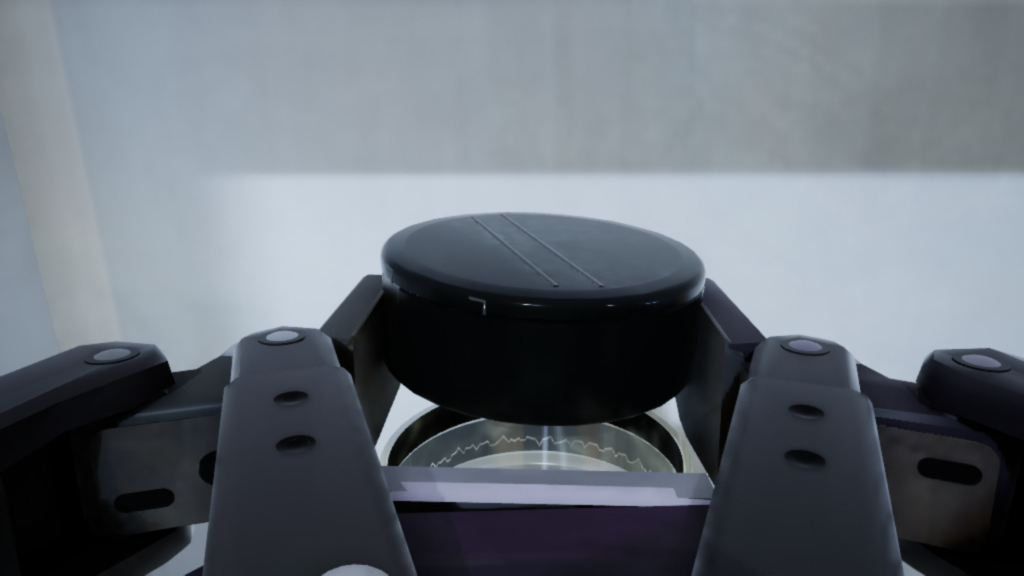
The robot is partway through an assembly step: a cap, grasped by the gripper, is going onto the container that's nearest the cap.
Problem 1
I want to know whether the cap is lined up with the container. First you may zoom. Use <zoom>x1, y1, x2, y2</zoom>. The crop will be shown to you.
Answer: <zoom>250, 76, 750, 576</zoom>
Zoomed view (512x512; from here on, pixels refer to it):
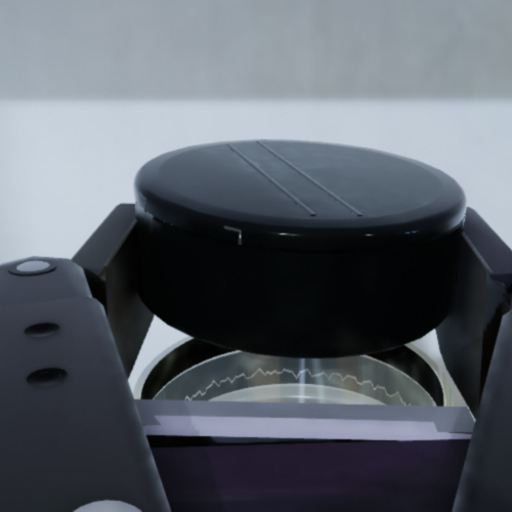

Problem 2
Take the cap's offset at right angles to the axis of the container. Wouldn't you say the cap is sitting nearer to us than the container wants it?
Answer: No

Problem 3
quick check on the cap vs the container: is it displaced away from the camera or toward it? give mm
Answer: away from the camera, 19.5 mm

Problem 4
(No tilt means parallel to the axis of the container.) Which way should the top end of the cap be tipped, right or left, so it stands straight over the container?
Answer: It should be tipped left.

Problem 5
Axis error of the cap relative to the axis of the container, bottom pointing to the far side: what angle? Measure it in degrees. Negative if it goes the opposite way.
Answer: 0
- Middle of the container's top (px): [291, 384]
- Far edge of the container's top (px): [290, 314]
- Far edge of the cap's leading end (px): [292, 228]
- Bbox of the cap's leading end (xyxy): [135, 228, 452, 360]
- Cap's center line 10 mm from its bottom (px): [296, 227]
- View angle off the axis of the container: 59°
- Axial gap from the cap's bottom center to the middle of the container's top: 8.9 mm
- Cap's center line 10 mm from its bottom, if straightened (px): [292, 227]
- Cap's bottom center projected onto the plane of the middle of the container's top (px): [293, 326]
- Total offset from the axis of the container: 19.5 mm
